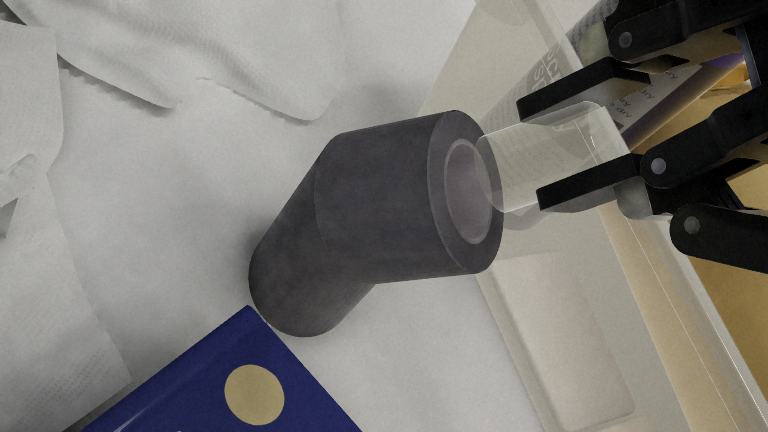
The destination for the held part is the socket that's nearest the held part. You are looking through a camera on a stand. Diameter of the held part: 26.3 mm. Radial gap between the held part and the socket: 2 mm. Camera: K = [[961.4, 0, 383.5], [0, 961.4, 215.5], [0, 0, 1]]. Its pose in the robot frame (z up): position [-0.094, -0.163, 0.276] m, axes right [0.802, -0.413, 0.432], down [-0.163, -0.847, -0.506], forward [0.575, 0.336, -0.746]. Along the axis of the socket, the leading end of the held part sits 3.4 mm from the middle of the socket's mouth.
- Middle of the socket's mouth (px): [469, 191]
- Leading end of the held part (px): [495, 174]
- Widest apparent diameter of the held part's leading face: 80 px
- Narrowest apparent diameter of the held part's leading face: 35 px
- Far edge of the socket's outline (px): [488, 187]
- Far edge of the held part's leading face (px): [512, 171]
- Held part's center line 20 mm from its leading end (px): [549, 155]
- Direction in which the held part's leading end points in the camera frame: [-0.80, 0.27, 0.54]
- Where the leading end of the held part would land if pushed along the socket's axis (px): [486, 175]
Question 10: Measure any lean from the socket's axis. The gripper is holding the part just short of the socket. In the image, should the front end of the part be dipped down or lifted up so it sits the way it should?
up
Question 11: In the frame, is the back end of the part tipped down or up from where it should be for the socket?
up
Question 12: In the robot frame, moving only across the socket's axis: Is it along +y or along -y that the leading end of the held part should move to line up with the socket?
-y
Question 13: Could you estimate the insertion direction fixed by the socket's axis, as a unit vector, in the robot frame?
[-0.40, 0.42, -0.81]
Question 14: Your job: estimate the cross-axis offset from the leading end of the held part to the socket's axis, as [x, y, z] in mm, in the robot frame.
[-13.4, -6.1, 3.6]
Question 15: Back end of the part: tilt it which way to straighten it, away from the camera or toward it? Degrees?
Away from the camera, 1.7°
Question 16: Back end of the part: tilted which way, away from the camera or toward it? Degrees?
Toward the camera, 1.7°
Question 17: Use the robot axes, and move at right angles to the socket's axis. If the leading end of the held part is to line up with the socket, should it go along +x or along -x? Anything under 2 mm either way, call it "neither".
-x
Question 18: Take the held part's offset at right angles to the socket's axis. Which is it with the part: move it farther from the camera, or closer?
Move it closer to the camera, 15 mm.
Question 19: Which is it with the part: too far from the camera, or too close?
Too far from the camera, 15 mm.
